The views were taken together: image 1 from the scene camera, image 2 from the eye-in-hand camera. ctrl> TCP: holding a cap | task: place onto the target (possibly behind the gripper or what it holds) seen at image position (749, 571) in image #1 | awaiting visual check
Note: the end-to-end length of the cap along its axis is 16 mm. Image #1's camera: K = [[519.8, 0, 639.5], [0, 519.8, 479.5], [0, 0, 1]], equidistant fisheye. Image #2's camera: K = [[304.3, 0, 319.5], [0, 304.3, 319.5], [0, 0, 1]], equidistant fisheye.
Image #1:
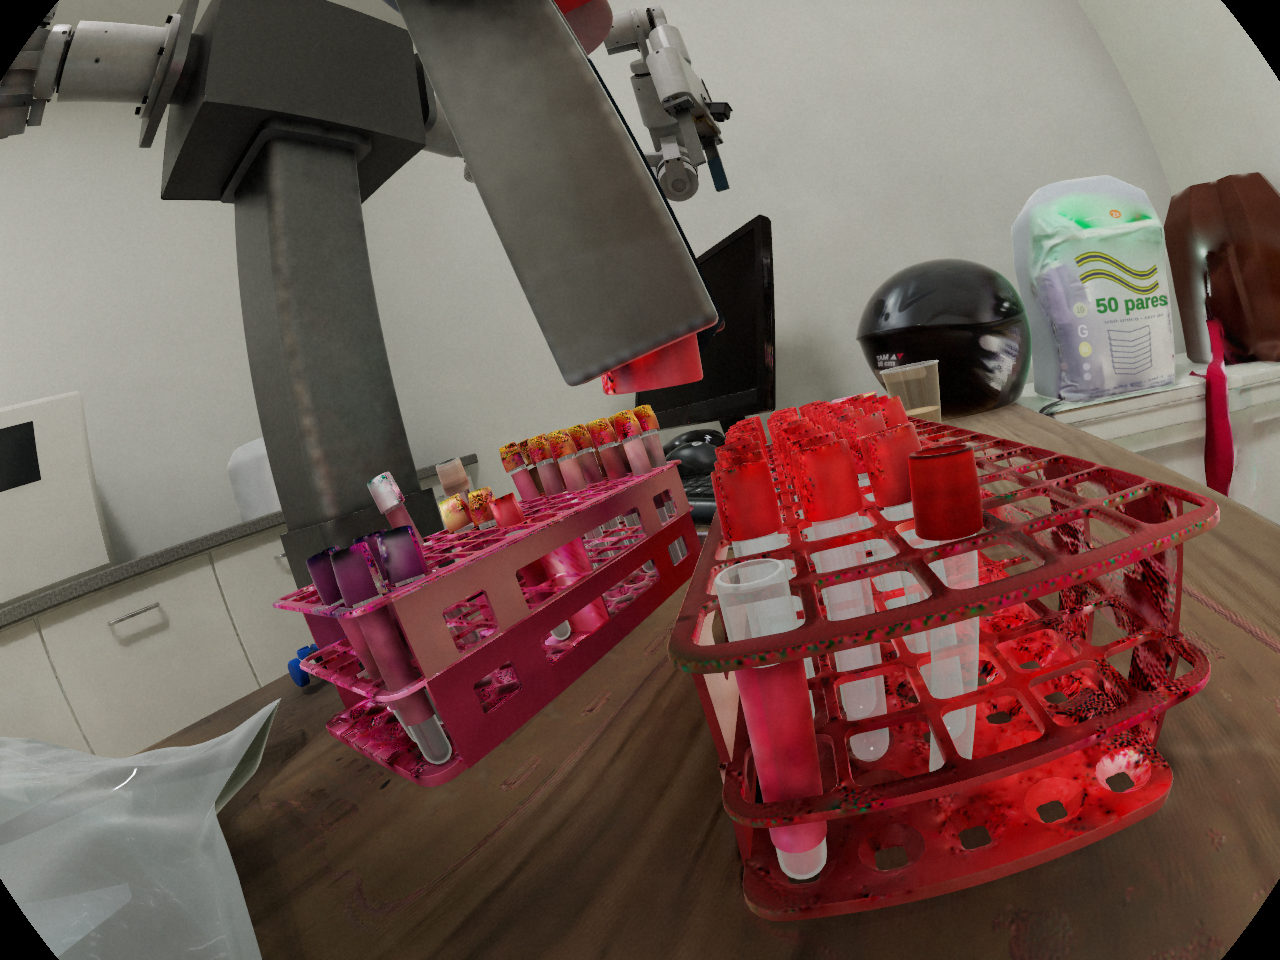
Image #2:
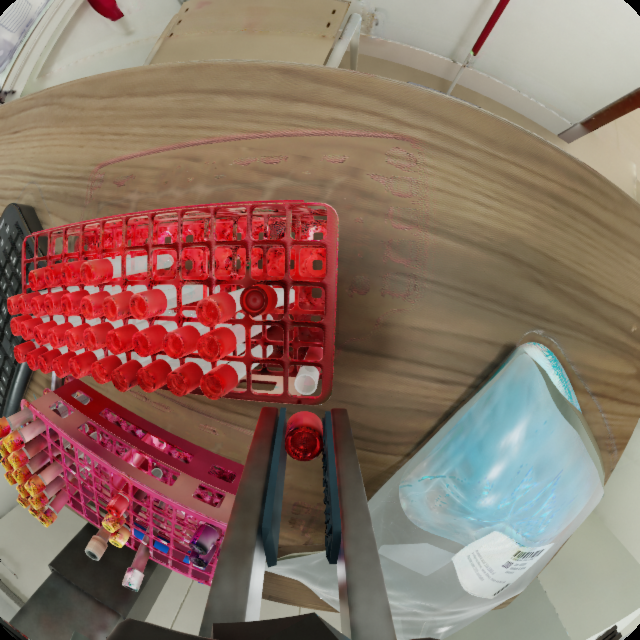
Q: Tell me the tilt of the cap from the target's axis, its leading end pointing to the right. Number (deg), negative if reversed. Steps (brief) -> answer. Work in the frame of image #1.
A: Leading end at (653, 386)
10 mm back along its center line: (642, 318)
If it were straight, that would be at (635, 320)
The difference has a component of 7.0 px to the right
At about 6.97 px/mm, that's 7.0 / 6.97 = 1.0 mm
Its back end leans asin(1.0 / 10) = 6° that way, so its leading end points to the left
So: -6

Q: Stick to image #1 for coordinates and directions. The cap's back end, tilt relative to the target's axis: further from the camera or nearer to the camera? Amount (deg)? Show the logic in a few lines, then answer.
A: Leading end at (653, 386)
10 mm back along its center line: (642, 318)
If it were straight, that would be at (635, 320)
The difference has a component of 1.2 px nearer to the camera
At about 1.26 px/mm, that's 1.2 / 1.26 = 1.0 mm
Its back end leans asin(1.0 / 10) = 6° that way, so its leading end points further from the camera
So: 6° nearer

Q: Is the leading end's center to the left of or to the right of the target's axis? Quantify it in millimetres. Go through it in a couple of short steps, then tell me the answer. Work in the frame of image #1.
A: Leading end at (653, 386), target at (749, 571)
Gap along the axis ≈ 30.9 mm
Pushed straight on, it lands at (705, 586)
Its miss has a component of 46.3 px to the left
Scale that way ≈ 6.51 px/mm
Offset = 46.3 / 6.51 = 7.1 mm
So: 7.1 mm left

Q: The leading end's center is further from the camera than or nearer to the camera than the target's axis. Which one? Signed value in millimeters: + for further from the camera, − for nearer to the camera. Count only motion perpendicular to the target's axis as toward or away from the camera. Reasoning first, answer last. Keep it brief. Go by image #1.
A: Image #1: leading end at (653, 386), target at (749, 571)
Image #2: leading end at (304, 427), target at (305, 384)
Let g be the gap along the axis, d the offset away from image #1's camera, and s the offset to the right in image #1
s ≈ -7.1 mm
In image #1 it looks 28.3 mm out along the axis: 0.94 g + 0.34 d + 0.02 s = 28.3
In image #2 it looks 4.5 mm across the axis (right is positive): -0.92 d - 0.38 s = 4.5
Solving: g = 31.0 mm, d = -2.0 mm
So: -2.0
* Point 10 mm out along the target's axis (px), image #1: (735, 510)
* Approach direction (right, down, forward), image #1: [0.26, 0.96, 0.12]
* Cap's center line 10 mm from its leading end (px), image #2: (304, 437)
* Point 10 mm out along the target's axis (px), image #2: (303, 392)
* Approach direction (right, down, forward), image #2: [0.06, -0.15, 0.99]
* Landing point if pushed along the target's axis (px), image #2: (311, 397)
